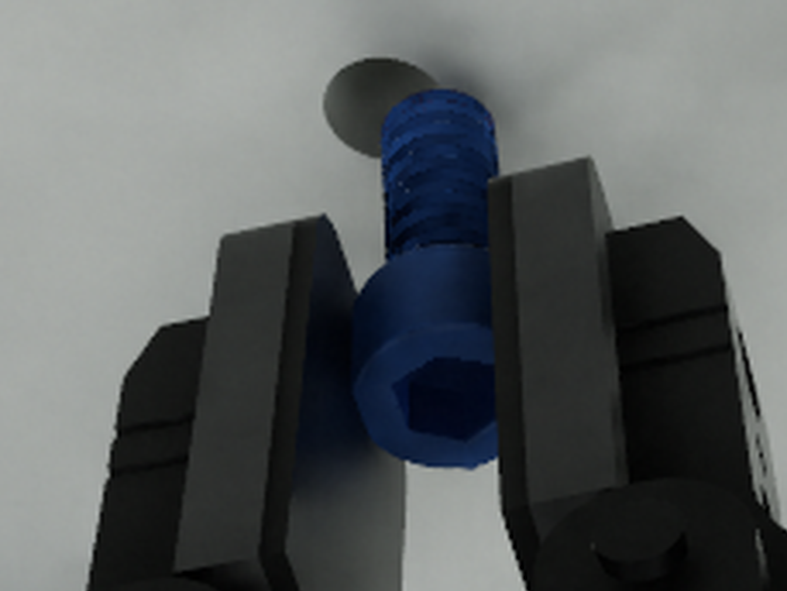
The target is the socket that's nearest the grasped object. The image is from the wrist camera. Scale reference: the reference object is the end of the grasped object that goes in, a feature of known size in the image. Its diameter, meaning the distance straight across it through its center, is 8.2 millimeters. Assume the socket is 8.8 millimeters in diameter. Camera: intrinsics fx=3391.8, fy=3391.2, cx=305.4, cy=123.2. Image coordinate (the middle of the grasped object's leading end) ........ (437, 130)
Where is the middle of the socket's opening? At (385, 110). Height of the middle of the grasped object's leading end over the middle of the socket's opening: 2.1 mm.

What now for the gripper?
Tilt the grasped object's rear end 9° to the left, pivoting on its leading end. Shift the grasped object 3.9 mm to the left and 0.9 mm away from the viewer. Then push it straight in.
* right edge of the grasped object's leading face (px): (494, 137)
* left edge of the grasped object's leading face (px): (380, 123)
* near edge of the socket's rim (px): (396, 61)
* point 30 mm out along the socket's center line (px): (321, 386)
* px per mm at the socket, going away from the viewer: 11.1
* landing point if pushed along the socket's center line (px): (441, 112)
